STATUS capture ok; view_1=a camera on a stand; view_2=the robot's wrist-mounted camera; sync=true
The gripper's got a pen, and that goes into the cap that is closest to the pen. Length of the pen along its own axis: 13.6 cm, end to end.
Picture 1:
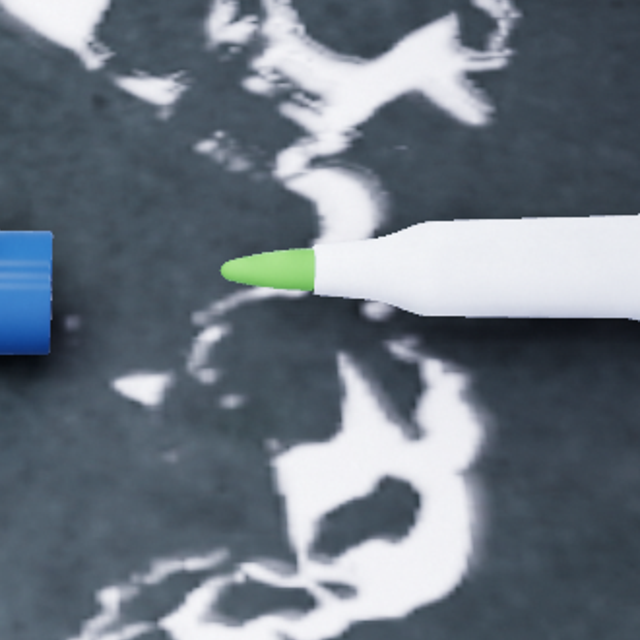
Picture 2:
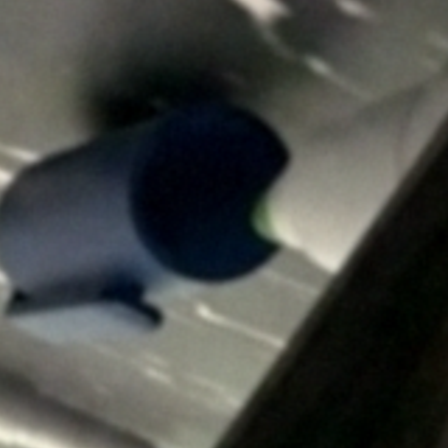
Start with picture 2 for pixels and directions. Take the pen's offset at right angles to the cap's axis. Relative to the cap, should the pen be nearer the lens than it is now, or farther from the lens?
Farther
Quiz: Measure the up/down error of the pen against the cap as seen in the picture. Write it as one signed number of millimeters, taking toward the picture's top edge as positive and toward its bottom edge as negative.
-2.0 mm
